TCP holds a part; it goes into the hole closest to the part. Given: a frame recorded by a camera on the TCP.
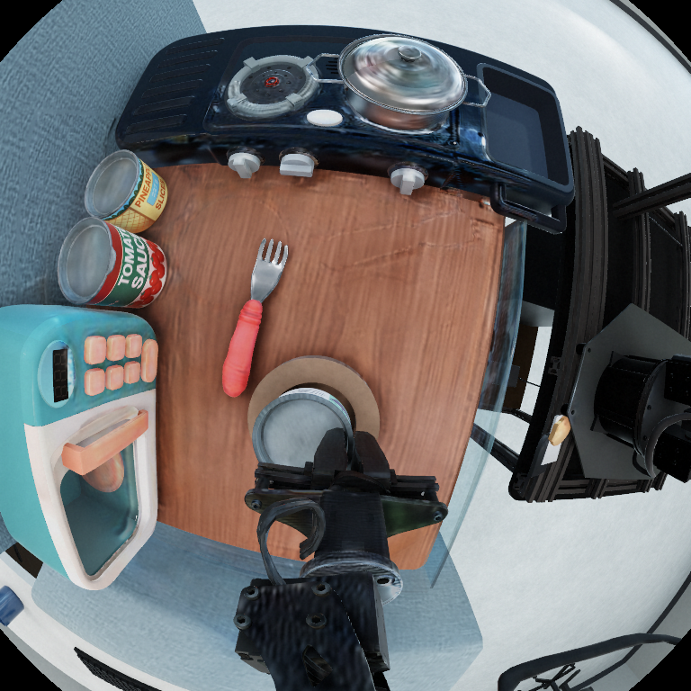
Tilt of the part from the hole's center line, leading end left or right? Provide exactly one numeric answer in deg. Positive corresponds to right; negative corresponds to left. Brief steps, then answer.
Leading end at [307, 430]
30 mm back along its center line: [302, 443]
If it were straight, that would be at [303, 445]
The difference has a component of 1.5 px left
At about 1.54 px/mm, that's 1.5 / 1.54 = 1.0 mm
Its rear end leans asin(1.0 / 30) = 2° that way, so its leading end points right
Answer: +2
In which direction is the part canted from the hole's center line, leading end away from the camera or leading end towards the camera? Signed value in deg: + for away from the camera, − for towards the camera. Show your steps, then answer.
If it were straight, the part would be seen about 20° from end-on
It's seen about 17° from end-on
Its rear end leans 20 - 17 = 3° towards the camera, so its leading end points away from the camera
Answer: +3
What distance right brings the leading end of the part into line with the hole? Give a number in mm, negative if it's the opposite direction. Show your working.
Leading end at [307, 430], hole at [312, 425]
Gap along the axis ≈ 14.5 mm
Pushed straight in, it lands at [309, 424]
Its miss has a component of 3.5 px left
Scale that way ≈ 1.27 px/mm
Offset = 3.5 / 1.27 = 2.8 mm
Answer: +2.8
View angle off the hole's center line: 19°
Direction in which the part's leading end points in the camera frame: [-0.01, -0.01, 1.00]
